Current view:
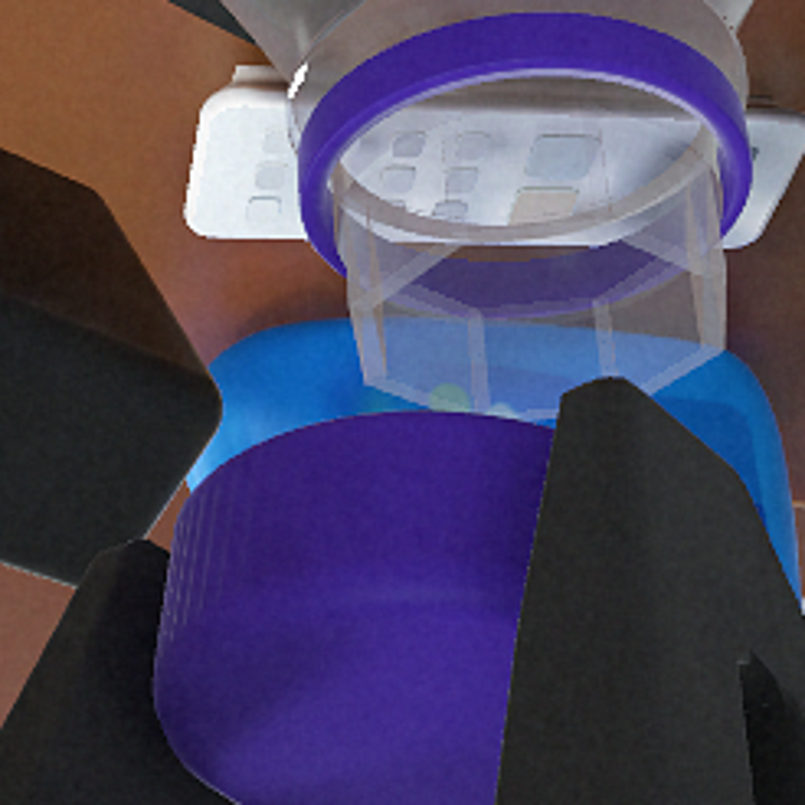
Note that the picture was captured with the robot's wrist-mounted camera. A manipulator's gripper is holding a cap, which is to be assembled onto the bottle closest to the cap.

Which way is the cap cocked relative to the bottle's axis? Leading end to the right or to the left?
right
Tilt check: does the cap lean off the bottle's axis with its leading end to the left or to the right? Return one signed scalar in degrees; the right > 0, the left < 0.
4
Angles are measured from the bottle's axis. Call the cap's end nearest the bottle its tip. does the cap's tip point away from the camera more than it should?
yes
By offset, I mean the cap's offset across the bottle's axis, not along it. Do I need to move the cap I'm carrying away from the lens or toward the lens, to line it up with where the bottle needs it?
I need to move it away from the lens.
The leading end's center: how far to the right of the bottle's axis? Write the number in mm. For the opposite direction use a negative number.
-8
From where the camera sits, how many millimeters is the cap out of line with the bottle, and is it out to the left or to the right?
8 mm, to the left
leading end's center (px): x=432, y=555
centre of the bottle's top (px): x=540, y=330
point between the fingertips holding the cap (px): x=408, y=501
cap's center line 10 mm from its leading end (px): x=429, y=717
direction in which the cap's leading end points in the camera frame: [0.04, -0.75, 0.66]
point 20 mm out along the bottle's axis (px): x=573, y=631
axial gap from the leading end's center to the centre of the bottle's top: 16 mm
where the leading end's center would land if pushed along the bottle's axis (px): x=415, y=312
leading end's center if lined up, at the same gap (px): x=566, y=570
